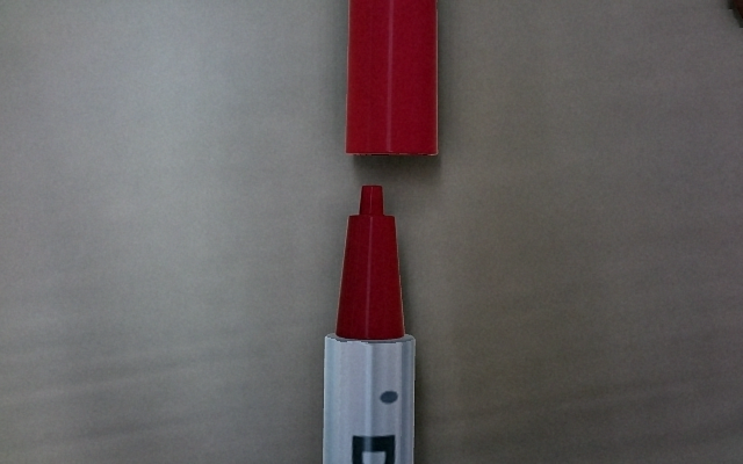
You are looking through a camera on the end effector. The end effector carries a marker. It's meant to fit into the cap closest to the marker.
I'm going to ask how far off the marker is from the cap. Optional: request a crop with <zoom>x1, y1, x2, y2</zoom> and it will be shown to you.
<zoom>190, 50, 490, 350</zoom>
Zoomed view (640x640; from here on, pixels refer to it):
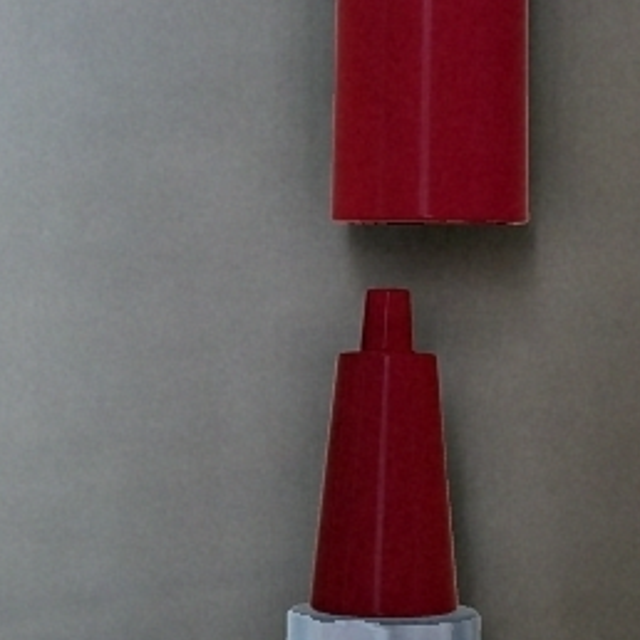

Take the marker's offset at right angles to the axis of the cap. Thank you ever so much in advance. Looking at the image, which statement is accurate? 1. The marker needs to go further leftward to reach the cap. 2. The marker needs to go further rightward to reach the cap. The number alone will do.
2

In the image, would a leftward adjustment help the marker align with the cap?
No

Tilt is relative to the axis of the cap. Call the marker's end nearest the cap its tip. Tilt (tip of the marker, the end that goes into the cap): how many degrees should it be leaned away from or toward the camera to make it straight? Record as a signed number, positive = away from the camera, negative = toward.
-6°

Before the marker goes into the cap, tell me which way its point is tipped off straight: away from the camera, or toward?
Away
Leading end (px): (387,290)
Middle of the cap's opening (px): (429,222)
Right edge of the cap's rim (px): (514,223)
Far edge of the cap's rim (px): (428,224)
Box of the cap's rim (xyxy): [345, 221, 514, 224]
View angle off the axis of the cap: 89°
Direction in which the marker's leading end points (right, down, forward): [0.01, -1.00, 0.02]
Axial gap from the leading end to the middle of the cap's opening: 6 mm
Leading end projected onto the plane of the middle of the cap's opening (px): (388,220)
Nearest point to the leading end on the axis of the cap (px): (428,288)
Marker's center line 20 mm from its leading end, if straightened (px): (386,536)
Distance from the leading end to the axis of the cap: 8 mm
